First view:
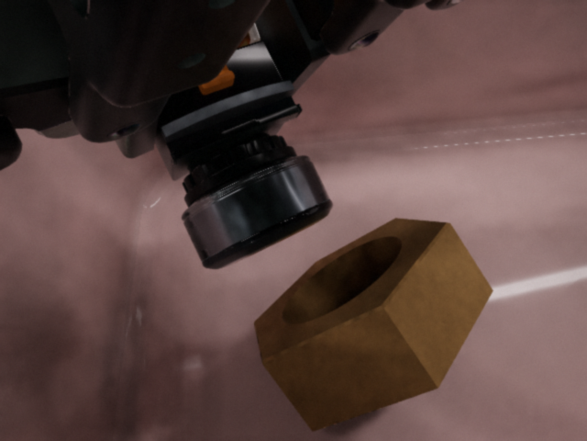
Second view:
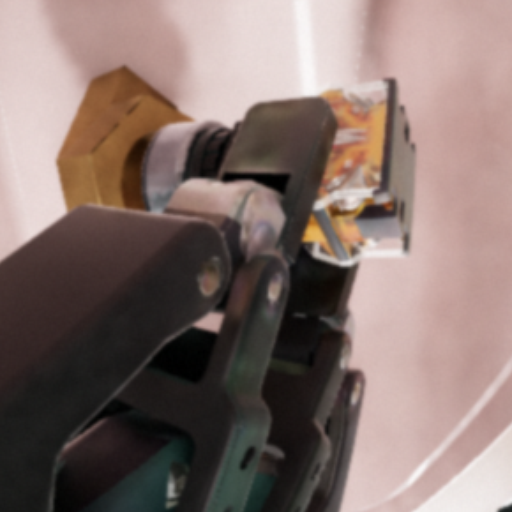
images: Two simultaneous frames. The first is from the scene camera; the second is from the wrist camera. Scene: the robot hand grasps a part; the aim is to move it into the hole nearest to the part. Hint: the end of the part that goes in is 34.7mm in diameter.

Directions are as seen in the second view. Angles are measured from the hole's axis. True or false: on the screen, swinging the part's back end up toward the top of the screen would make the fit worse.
False
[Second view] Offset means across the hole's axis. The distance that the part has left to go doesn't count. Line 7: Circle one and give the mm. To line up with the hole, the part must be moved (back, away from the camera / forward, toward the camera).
Back, away from the camera, 14.8 mm
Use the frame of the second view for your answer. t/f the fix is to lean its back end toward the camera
true
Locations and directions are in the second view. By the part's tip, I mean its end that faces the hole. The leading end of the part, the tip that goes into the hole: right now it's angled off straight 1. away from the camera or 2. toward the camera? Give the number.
2
